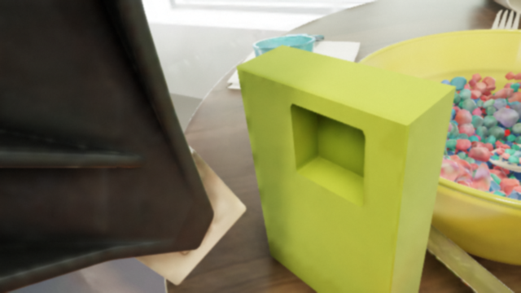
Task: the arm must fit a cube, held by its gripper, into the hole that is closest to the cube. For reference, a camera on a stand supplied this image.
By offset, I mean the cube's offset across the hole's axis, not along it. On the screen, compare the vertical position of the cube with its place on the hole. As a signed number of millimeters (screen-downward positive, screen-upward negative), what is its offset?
-20.4 mm

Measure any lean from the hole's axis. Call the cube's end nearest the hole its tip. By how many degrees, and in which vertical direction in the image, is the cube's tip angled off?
12° up

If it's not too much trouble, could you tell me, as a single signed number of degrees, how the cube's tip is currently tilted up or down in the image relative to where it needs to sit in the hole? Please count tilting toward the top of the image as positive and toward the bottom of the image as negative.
+12°

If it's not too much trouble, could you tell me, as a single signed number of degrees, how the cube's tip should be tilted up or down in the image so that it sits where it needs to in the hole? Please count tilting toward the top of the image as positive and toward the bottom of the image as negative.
-12°

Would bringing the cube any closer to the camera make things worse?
No

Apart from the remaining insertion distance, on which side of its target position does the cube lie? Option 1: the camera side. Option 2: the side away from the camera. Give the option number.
2

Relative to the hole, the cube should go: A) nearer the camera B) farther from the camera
A

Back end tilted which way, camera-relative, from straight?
Away from the camera.
